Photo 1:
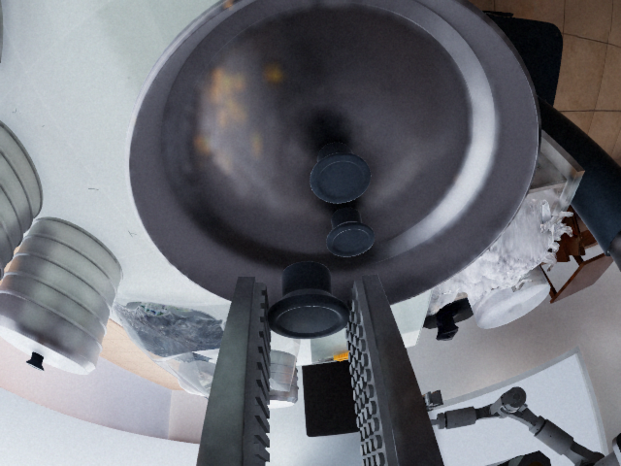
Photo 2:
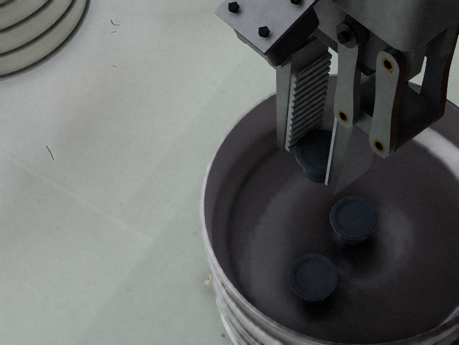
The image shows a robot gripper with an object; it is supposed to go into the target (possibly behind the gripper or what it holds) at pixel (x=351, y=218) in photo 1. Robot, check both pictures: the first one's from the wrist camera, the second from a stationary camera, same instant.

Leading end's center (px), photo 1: [306, 276]
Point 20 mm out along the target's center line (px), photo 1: [362, 264]
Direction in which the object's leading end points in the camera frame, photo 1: [-0.05, -0.71, 0.71]
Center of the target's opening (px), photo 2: [355, 199]
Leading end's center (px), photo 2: [320, 170]
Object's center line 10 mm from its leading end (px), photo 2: [320, 158]
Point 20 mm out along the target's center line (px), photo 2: [357, 179]
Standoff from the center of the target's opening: 17.8 mm
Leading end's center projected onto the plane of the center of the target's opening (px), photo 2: [319, 188]
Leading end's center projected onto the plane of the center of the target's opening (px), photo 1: [303, 235]

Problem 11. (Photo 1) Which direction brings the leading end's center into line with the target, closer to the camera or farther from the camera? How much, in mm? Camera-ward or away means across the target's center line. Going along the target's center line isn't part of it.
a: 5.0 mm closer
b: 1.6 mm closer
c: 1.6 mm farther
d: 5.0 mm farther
a

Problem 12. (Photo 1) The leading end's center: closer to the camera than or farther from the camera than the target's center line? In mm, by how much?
5.0 mm farther

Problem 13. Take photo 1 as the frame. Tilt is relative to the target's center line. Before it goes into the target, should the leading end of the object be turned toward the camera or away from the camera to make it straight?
toward

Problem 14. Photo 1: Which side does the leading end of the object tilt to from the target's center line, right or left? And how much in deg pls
1° right

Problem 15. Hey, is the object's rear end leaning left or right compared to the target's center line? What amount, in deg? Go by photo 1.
1° left

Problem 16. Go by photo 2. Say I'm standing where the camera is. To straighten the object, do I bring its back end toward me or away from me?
Toward

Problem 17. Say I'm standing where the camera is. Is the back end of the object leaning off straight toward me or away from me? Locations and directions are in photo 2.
Away
